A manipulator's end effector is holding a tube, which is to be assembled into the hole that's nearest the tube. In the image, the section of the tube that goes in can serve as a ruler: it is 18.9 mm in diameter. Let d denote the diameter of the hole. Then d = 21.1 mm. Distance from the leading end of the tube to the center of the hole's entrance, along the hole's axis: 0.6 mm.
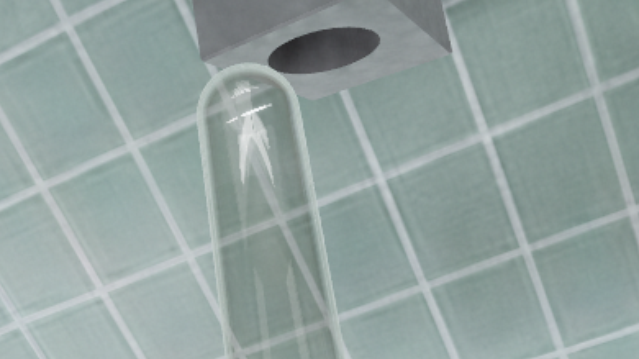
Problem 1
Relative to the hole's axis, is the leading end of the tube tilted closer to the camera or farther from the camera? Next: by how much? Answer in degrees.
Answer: Farther, 8 degrees
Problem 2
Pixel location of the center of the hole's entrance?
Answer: (323, 52)
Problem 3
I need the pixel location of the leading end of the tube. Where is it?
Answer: (241, 70)
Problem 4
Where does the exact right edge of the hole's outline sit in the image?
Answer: (379, 42)
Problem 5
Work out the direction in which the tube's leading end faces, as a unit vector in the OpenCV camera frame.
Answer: [-0.14, -0.94, 0.31]
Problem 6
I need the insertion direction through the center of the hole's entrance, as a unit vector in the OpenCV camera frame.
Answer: [-0.15, -0.97, 0.17]
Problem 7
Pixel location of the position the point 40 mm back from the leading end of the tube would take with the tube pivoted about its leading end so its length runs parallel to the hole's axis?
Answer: (274, 283)
